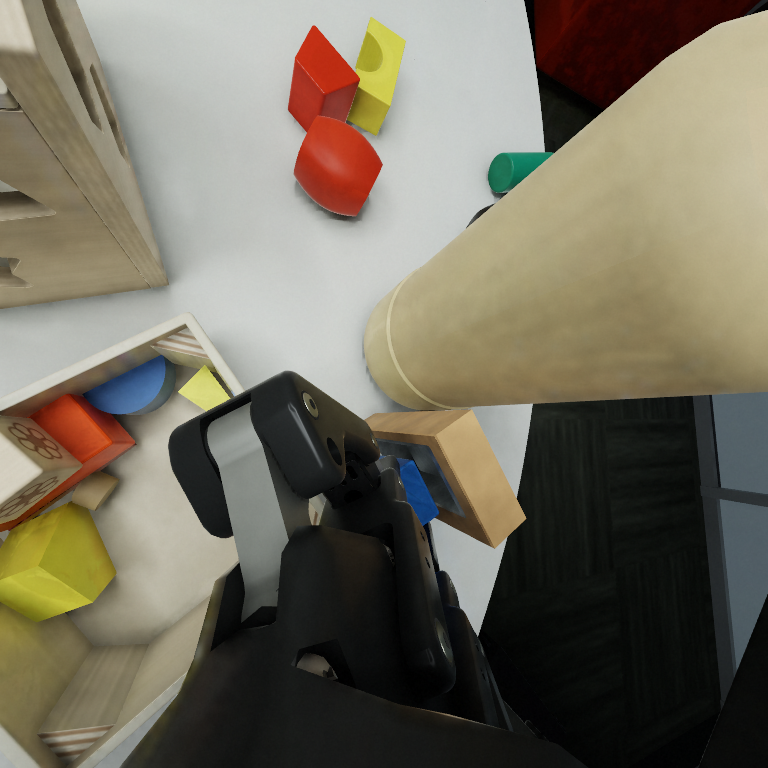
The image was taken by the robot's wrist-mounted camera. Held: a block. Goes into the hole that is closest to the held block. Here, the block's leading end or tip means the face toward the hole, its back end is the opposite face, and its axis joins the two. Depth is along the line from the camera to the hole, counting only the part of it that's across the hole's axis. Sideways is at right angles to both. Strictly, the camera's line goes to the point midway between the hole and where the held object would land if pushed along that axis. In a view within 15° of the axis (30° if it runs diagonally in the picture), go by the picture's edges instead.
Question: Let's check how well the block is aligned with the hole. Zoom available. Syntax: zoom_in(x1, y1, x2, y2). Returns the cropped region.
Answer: zoom_in(340, 410, 530, 600)
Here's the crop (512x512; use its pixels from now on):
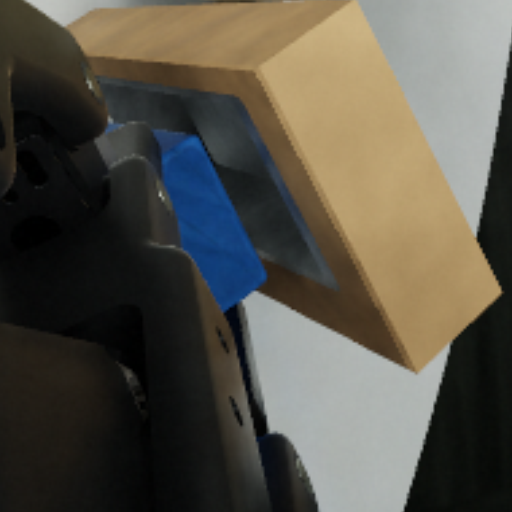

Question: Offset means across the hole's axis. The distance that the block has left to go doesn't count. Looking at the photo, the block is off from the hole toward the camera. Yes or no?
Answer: No

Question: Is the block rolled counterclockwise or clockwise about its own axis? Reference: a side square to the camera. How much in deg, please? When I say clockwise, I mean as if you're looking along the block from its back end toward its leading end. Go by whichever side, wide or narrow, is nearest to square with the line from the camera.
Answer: clockwise, 19°

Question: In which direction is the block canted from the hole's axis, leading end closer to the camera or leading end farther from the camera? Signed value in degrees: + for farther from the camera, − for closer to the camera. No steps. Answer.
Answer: 2

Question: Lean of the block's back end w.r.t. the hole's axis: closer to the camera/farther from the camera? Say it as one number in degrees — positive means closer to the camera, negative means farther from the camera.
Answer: 2

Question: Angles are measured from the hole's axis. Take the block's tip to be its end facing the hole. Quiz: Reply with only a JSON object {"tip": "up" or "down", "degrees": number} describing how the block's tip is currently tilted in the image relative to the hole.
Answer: {"tip": "down", "degrees": 2}

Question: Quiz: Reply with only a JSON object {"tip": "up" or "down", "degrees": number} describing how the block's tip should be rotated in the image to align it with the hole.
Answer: {"tip": "up", "degrees": 2}

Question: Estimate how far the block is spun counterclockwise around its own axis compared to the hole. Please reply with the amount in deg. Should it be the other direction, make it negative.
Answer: 2

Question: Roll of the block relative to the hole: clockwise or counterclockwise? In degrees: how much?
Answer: counterclockwise, 2°

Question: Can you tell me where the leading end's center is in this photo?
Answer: [160, 185]

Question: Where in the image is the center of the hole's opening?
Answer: [189, 164]

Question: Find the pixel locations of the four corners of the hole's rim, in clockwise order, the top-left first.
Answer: [90, 80], [233, 104], [325, 278], [158, 205]

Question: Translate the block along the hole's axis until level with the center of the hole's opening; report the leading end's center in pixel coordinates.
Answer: [177, 172]

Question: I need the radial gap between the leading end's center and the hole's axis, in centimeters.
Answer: 1.0 cm
